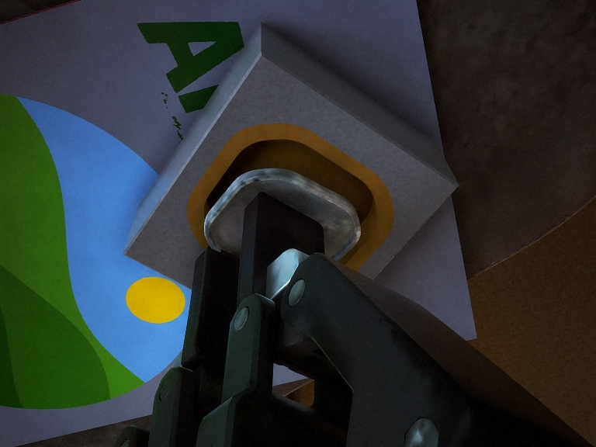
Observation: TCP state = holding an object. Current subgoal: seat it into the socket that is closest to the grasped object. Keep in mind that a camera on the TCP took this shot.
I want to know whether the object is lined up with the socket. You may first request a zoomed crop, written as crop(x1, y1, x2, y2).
crop(110, 60, 430, 380)
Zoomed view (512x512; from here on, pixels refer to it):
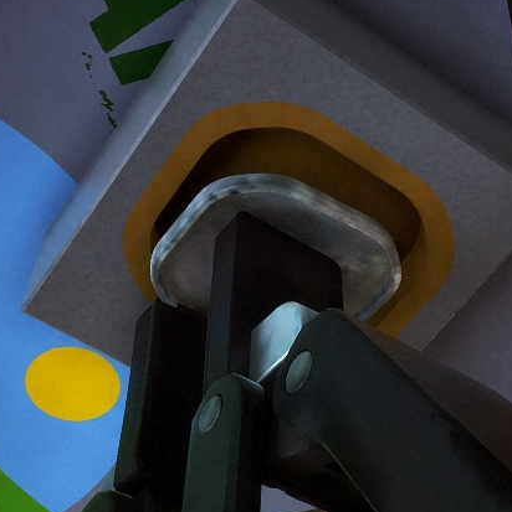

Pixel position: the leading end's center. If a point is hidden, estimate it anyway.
(276, 263)

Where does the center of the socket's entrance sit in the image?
(290, 250)

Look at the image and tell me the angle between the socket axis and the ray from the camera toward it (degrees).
30 degrees

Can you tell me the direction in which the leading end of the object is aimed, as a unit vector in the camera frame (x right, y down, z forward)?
[-0.08, -0.68, 0.73]

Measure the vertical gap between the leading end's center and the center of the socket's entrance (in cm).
0.4 cm

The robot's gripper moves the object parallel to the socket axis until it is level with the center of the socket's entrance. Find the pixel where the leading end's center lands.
(275, 250)

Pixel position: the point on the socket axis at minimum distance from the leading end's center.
(291, 263)

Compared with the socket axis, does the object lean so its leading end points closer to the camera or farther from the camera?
closer

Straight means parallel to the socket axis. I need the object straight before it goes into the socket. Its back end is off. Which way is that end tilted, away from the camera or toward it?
Away from the camera.

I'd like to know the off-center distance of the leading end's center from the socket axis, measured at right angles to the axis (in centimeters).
0.3 cm
